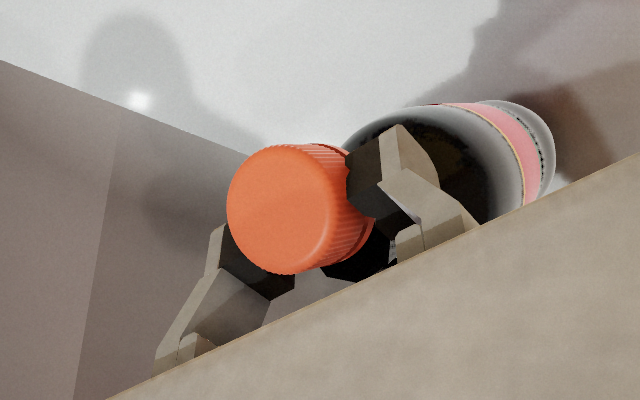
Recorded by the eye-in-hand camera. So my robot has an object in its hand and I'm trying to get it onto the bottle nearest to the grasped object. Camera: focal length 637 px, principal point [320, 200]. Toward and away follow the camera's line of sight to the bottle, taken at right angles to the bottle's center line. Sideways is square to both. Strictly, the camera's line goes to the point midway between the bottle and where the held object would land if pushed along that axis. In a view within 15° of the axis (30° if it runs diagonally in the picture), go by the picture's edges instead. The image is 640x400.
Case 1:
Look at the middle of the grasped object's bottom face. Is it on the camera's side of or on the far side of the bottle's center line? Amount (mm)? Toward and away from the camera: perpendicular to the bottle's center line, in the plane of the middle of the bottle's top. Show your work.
Leading end at [320, 204], bottle at [346, 236]
Gap along the axis ≈ 3.1 mm
Pushed straight on, it lands at [326, 202]
Its miss has a component of 4.6 px away from the camera
Scale that way ≈ 3.52 px/mm
Offset = 4.6 / 3.52 = 1.3 mm
Answer: far side, 1.3 mm
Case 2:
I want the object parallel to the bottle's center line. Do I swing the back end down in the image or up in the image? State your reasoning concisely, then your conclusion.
Leading end at [320, 204]
20 mm back along its center line: [279, 210]
If it were straight, that would be at [282, 218]
The difference has a component of 9.2 px up in the image
At about 4.47 px/mm, that's 9.2 / 4.47 = 2.1 mm
Its back end leans asin(2.1 / 20) = 6° that way, so its leading end points down in the image
Answer: down
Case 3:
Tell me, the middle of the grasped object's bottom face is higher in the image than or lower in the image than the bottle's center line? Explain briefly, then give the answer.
Leading end at [320, 204], bottle at [346, 236]
Gap along the axis ≈ 3.1 mm
Pushed straight on, it lands at [326, 202]
Its miss has a component of 39.8 px up in the image
Scale that way ≈ 3.92 px/mm
Offset = 39.8 / 3.92 = 10.2 mm
Answer: higher
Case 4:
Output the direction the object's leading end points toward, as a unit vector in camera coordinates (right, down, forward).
[0.46, -0.06, 0.89]
